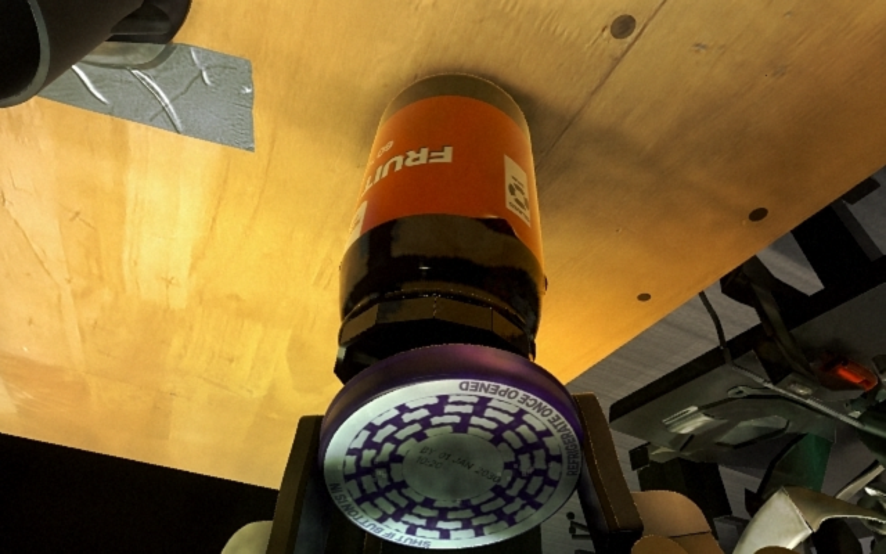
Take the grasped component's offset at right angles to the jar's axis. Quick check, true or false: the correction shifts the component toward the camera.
False
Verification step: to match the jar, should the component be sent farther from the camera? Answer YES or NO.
YES
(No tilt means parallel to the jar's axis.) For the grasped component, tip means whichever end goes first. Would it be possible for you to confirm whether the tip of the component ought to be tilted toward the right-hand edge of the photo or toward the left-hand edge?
It ought to be tilted toward the right-hand edge.
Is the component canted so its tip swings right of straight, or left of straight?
Left
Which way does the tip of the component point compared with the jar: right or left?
Left
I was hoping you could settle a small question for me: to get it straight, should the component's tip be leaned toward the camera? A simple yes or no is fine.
Yes
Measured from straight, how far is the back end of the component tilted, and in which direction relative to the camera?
18.0°, toward the camera
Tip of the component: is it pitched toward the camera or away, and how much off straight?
Away, 18.0°
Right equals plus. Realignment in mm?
-6 mm
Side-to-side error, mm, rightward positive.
6 mm
